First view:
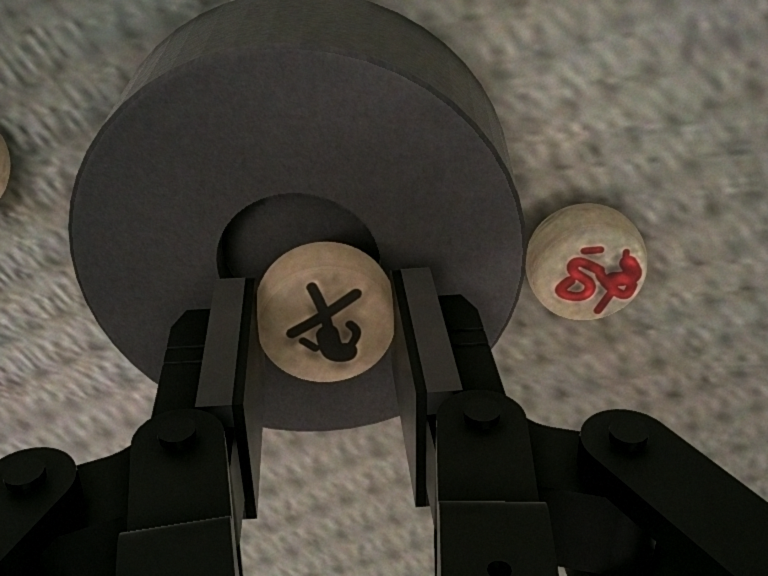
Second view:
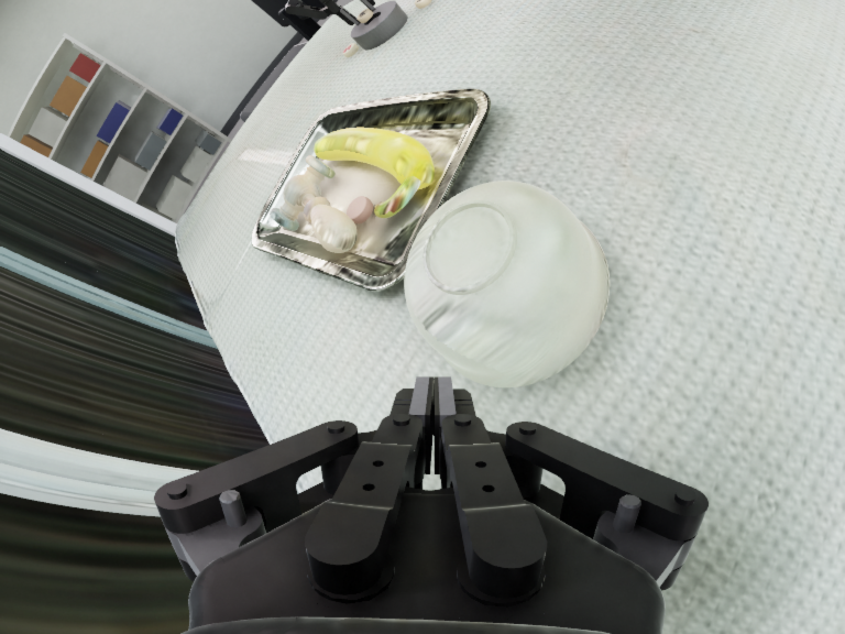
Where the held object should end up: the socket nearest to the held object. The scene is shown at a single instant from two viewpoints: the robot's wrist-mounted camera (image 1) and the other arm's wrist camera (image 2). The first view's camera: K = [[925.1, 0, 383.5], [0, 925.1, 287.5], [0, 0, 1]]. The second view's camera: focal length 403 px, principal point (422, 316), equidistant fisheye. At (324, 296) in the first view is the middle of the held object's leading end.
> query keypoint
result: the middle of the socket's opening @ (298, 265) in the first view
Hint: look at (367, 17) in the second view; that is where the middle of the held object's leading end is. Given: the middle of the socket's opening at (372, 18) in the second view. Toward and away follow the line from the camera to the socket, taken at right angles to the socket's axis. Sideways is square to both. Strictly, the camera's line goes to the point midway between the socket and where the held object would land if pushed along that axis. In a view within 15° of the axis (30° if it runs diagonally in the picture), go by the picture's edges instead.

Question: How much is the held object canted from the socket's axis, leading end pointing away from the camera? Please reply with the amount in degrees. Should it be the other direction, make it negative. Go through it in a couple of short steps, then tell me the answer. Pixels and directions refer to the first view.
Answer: Leading end at (324, 296)
10 mm back along its center line: (326, 327)
If it were straight, that would be at (321, 329)
The difference has a component of 2.5 px closer to the camera
At about 4.66 px/mm, that's 2.5 / 4.66 = 0.5 mm
Its rear end leans asin(0.5 / 10) = 3° that way, so its leading end points farther from the camera
Final answer: +3

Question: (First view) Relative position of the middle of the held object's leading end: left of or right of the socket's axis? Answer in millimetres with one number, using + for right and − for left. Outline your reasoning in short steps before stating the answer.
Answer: Leading end at (324, 296), socket at (298, 265)
Gap along the axis ≈ 4.1 mm
Pushed straight in, it lands at (325, 283)
Its miss has a component of 29.2 px right
Scale that way ≈ 5.47 px/mm
Offset = 29.2 / 5.47 = 5.3 mm
Final answer: +5.3

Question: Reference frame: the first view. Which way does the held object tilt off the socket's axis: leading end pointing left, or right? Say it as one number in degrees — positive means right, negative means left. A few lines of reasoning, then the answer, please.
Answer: Leading end at (324, 296)
10 mm back along its center line: (326, 327)
If it were straight, that would be at (321, 329)
The difference has a component of 4.7 px right
At about 5.83 px/mm, that's 4.7 / 5.83 = 0.8 mm
Its rear end leans asin(0.8 / 10) = 5° that way, so its leading end points left
Final answer: -5

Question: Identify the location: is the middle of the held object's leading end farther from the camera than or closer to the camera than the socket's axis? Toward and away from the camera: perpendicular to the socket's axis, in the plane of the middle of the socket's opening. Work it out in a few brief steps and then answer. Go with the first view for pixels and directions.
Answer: The first view: leading end at (324, 296), socket at (298, 265)
The second view: leading end at (367, 17), socket at (372, 18)
Let g be the gap along the axis, d the offset away from the first view's camera, and s the offset to the right in the first view
s ≈ 5.3 mm
In the first view it looks 4.8 mm out along the axis: 0.55 g + 0.84 d - 0.02 s = 4.8
In the second view it looks 5.1 mm out along the axis: 0.96 g + 0.29 d + 0.05 s = 5.1
Solving: g = 4.1 mm, d = 3.2 mm
Final answer: Farther
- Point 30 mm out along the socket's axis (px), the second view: (359, 4)
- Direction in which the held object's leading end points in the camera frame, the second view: [0.61, 0.24, 0.76]
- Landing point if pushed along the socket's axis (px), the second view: (369, 19)

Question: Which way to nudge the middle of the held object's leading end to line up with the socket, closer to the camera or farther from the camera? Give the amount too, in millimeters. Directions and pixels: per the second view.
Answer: Closer, 4.1 mm

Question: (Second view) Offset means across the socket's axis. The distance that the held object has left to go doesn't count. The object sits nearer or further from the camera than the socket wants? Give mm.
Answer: Further, 4.1 mm.

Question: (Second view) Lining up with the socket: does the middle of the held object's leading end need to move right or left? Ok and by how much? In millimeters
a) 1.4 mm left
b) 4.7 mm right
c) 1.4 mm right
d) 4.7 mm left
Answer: b

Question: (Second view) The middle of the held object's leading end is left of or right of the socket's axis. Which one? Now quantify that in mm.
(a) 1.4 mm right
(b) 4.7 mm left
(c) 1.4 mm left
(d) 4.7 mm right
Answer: b
